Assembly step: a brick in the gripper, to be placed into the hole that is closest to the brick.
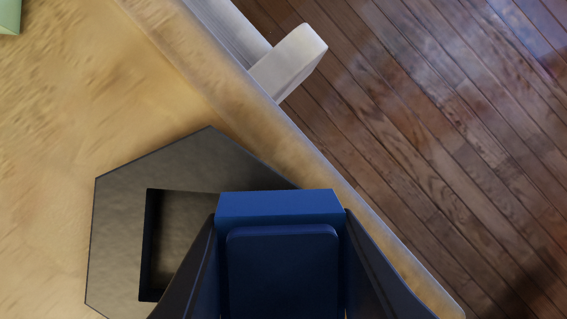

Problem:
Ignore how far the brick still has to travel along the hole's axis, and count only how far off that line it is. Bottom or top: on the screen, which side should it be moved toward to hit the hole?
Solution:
bottom
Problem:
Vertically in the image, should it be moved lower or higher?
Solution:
Lower
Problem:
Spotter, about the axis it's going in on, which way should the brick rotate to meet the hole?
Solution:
Clockwise
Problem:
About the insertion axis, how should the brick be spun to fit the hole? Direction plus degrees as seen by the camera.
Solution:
CW 7°
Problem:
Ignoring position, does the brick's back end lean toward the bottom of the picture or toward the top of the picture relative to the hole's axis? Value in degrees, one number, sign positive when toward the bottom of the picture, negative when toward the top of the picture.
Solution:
14
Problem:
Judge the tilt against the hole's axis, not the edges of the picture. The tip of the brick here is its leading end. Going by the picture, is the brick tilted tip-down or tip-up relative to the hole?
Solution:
tip-up
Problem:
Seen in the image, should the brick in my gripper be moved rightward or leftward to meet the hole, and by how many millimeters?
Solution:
Leftward, 24.8 mm
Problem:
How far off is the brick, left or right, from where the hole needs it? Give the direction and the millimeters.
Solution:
24.8 mm right
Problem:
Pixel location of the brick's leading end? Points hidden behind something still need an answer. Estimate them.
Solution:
(278, 241)
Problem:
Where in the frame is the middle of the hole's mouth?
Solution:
(199, 248)
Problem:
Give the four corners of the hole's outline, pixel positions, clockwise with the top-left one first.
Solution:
(146, 187), (260, 196), (251, 308), (137, 301)
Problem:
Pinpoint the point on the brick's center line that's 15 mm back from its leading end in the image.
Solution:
(281, 266)
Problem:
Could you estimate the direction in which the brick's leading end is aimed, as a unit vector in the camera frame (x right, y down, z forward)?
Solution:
[-0.06, -0.24, 0.97]
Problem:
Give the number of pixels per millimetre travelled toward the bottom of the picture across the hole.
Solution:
3.1
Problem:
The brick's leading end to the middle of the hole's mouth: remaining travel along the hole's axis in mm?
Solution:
Unclear from nearly end-on: probably 1 to 16 mm. A side view would settle it.
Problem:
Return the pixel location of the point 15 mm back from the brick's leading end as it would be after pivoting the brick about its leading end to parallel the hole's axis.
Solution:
(282, 252)
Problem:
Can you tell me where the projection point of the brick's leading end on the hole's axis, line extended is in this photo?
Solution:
(193, 258)
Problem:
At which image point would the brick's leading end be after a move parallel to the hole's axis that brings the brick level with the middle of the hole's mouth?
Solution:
(276, 233)
